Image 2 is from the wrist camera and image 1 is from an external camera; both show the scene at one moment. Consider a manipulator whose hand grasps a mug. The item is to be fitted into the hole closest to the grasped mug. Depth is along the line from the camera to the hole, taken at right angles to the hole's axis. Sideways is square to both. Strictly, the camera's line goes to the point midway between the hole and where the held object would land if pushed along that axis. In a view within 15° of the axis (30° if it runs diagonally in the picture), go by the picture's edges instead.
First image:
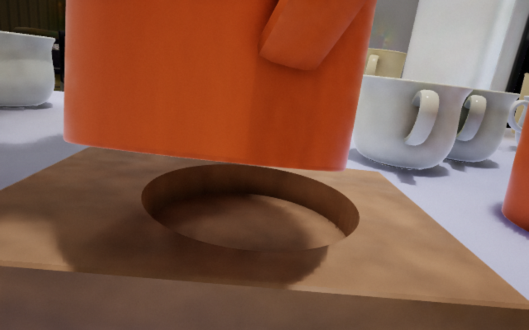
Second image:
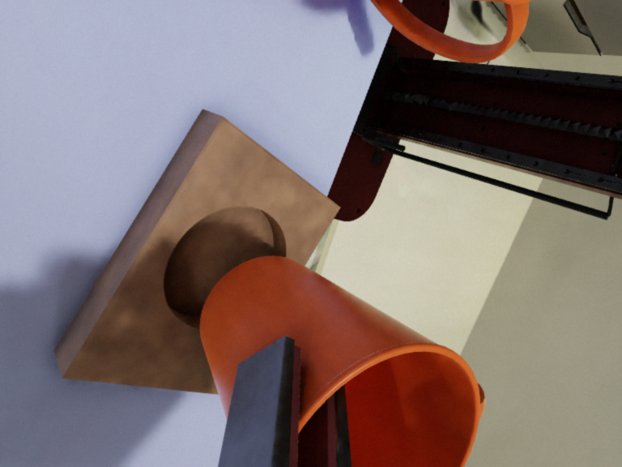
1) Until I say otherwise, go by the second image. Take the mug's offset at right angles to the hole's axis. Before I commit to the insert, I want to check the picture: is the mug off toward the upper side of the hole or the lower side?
It's off toward the lower side in the picture.

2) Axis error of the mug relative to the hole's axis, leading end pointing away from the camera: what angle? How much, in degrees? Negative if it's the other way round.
14

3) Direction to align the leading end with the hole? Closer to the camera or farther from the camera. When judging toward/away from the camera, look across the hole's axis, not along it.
closer

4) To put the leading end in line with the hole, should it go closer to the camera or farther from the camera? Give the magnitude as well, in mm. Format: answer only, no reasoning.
closer, 23 mm
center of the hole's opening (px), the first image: (252, 195)
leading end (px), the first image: (213, 156)
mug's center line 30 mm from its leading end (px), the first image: (225, 41)
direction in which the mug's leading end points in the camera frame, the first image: [-0.11, 0.99, 0.03]
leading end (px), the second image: (264, 316)
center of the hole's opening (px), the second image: (231, 270)
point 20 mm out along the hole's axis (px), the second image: (250, 287)
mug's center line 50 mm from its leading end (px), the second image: (305, 367)
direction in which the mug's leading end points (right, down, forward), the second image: [-0.46, -0.26, 0.85]
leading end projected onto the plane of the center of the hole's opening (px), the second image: (246, 299)
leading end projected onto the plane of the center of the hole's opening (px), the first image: (208, 219)

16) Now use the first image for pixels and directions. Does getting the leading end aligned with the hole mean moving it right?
yes

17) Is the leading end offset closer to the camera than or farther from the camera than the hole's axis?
closer
